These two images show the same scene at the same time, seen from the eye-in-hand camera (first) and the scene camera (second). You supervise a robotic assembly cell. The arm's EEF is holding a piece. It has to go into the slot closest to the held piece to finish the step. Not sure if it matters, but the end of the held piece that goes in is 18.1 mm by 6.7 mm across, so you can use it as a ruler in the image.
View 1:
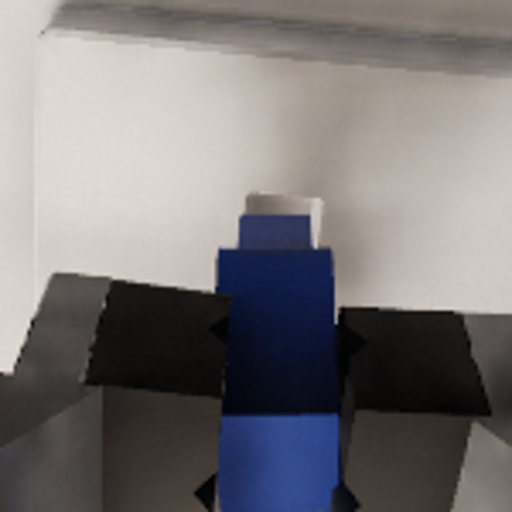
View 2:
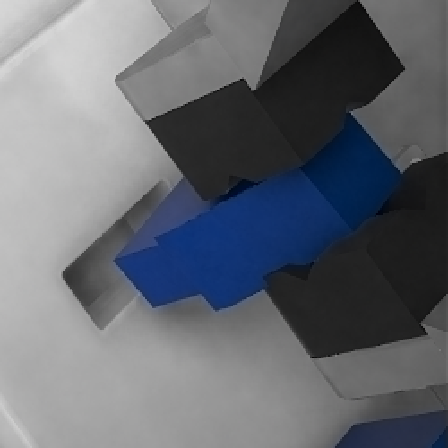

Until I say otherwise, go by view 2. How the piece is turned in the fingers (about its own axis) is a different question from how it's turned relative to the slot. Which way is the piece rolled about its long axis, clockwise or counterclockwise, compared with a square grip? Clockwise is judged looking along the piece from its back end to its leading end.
counterclockwise

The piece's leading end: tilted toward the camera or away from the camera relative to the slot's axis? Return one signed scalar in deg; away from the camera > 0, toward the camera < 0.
0

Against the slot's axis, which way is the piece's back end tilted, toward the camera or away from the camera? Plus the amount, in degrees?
0 degrees

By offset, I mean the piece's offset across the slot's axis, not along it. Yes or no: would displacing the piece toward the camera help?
Yes

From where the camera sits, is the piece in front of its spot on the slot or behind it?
behind

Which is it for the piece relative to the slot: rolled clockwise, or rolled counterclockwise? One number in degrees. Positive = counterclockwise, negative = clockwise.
5

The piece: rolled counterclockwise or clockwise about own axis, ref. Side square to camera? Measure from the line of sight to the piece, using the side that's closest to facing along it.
counterclockwise

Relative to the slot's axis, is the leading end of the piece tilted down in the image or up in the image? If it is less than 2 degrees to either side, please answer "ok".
ok

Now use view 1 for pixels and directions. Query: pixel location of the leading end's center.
(276, 298)

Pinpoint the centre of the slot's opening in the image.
(276, 281)

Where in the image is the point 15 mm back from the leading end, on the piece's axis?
(276, 385)

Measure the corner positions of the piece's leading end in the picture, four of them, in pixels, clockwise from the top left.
(239, 214), (311, 214), (311, 375), (244, 376)

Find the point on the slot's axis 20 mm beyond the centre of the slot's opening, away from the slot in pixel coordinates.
(278, 392)

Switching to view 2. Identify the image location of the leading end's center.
(177, 230)

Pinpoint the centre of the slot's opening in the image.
(134, 252)

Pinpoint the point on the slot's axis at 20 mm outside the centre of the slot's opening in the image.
(256, 211)

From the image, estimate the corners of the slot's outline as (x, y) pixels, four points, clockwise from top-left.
(60, 273), (164, 177), (203, 231), (102, 331)

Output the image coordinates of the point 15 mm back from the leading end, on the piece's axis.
(271, 197)

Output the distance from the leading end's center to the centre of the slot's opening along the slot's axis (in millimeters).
6.3 mm

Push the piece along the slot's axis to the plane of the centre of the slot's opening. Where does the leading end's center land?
(141, 243)

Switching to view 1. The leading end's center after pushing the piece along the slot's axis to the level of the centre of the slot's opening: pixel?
(275, 268)
